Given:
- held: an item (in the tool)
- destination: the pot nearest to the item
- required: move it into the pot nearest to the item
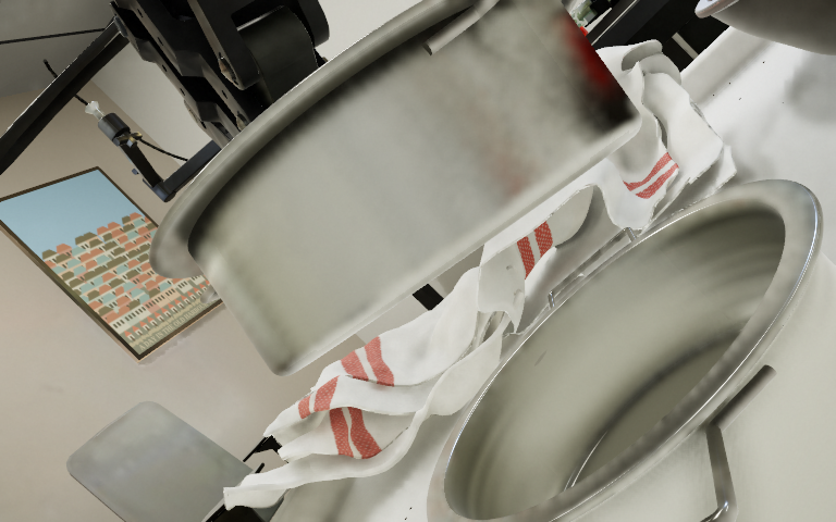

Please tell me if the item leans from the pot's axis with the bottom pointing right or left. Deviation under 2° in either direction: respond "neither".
Left

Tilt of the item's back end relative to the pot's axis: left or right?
Right
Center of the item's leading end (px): (459, 256)
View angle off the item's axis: 89.2°
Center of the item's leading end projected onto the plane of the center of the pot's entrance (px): (574, 370)
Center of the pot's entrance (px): (591, 345)

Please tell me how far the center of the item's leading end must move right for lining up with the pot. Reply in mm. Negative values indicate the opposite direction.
6.0

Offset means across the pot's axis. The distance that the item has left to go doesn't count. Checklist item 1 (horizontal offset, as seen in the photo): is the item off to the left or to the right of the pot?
Left
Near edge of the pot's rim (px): (667, 412)

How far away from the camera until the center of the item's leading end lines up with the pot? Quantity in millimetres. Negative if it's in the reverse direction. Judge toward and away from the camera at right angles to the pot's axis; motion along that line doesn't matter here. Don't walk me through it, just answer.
4.2

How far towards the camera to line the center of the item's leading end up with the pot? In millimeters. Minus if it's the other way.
-4.2
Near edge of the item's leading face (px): (459, 261)
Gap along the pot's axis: 33.0 mm
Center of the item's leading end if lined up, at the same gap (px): (479, 234)
